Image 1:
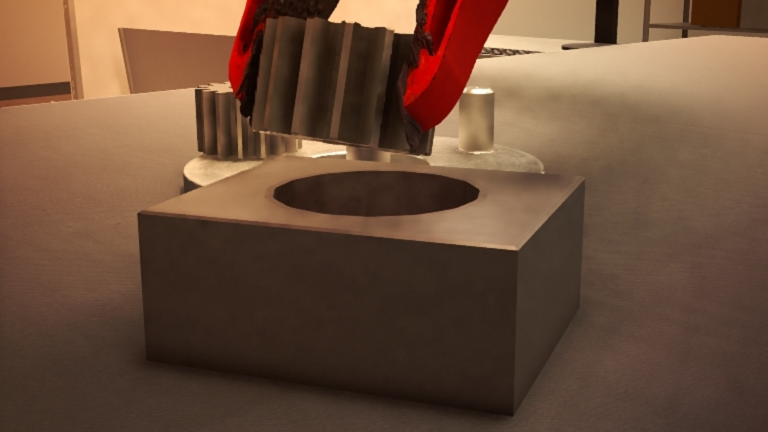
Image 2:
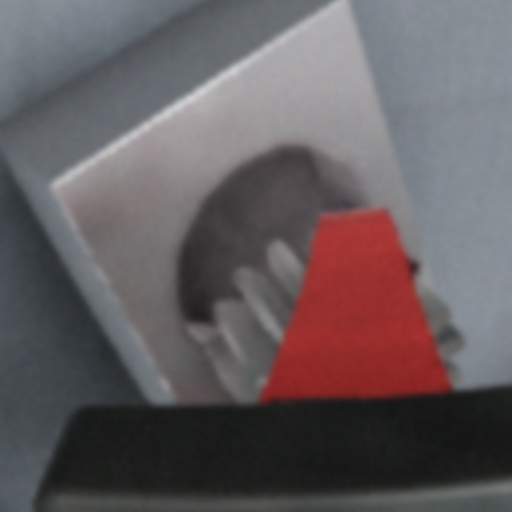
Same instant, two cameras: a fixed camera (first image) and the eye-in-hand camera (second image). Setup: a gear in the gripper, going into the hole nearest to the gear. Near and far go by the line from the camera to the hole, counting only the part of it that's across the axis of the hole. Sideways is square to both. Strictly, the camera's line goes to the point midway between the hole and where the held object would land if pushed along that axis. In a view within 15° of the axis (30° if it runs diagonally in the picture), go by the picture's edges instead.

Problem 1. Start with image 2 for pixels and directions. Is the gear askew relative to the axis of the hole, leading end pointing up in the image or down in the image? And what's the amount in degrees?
up, 11°
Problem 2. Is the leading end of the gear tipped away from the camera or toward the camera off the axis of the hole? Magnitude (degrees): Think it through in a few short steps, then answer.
Leading end at (307, 320)
10 mm back along its center line: (328, 346)
If it were straight, that would be at (339, 342)
The difference has a component of 5.2 px toward the camera
At about 3.32 px/mm, that's 5.2 / 3.32 = 1.6 mm
Its back end leans asin(1.6 / 10) = 9° that way, so its leading end points away from the camera
So: away, 9°
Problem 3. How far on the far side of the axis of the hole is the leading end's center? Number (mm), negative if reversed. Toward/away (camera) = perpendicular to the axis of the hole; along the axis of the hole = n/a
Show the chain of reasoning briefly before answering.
Image 2: leading end at (307, 320), hole at (277, 254)
Image 1: leading end at (340, 143), hole at (376, 191)
Let g be the gap along the axis, d the offset away from image 2's camera, and s the offset downward in image 2
s ≈ 7.7 mm
In image 2 it looks 12.3 mm out along the axis: 0.7 g + 0.72 d - 0.02 s = 12.3
In image 1 it looks 11.2 mm out along the axis: 0.98 g - 0.01 d + 0.22 s = 11.2
Solving: g = 9.8 mm, d = 7.8 mm
So: 7.8
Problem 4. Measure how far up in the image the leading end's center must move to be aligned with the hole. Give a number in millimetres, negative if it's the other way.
7.7
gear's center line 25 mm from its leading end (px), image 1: (355, 36)
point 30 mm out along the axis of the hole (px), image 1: (375, 59)
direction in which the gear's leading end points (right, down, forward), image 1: [-0.14, 0.99, 0.04]
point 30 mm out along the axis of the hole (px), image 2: (376, 316)
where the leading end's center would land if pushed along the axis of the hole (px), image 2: (278, 300)
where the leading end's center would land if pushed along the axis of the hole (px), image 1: (341, 184)
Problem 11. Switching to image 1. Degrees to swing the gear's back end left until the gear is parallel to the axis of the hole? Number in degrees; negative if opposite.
9
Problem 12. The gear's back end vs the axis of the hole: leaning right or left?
right
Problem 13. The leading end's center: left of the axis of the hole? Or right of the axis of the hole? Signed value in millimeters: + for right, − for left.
-8.1
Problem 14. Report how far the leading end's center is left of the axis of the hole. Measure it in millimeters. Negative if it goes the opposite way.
8.1
